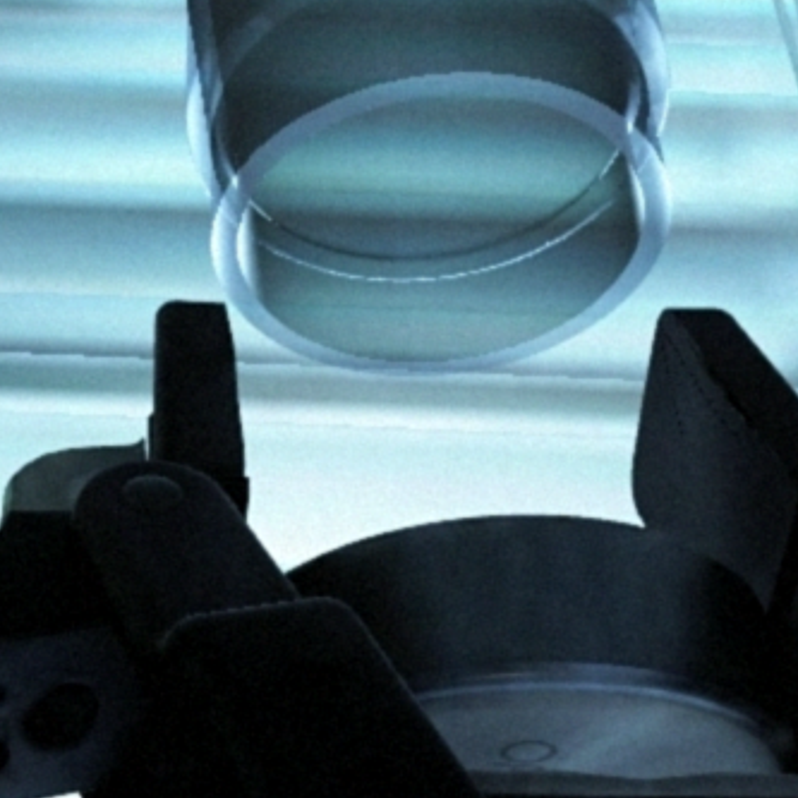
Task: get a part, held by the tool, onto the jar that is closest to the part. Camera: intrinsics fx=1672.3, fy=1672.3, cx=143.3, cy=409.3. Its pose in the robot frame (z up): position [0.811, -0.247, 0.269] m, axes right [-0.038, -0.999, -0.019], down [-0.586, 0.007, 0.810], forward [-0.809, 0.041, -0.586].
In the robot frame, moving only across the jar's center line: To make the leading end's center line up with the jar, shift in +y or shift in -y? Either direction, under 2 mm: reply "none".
+y
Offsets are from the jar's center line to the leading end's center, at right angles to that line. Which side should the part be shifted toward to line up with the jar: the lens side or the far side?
the lens side
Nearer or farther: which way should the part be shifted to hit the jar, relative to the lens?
Nearer
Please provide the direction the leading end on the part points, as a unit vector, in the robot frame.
[0.01, 0.01, -1.00]
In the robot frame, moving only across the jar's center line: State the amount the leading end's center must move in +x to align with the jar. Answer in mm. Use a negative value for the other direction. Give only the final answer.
18.8
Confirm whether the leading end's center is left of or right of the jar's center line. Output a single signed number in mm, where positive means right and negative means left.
0.2
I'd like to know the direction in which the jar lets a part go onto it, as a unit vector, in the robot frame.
[0.00, 0.00, -1.00]
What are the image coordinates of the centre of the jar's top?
(437, 241)
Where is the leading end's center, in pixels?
(486, 651)
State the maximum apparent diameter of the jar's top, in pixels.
463 px
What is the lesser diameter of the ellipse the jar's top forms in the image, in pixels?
299 px
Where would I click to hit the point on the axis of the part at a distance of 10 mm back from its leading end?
(499, 763)
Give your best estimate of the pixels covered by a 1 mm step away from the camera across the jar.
7.8
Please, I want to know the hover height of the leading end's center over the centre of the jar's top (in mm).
29.0 mm
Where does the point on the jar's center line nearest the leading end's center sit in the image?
(470, 533)
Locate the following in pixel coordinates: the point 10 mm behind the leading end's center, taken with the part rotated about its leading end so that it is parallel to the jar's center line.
(498, 762)
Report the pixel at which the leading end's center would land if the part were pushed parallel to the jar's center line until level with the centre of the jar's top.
(455, 374)
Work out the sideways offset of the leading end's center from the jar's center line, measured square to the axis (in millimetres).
19.1 mm
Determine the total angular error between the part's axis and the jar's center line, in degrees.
0.8°
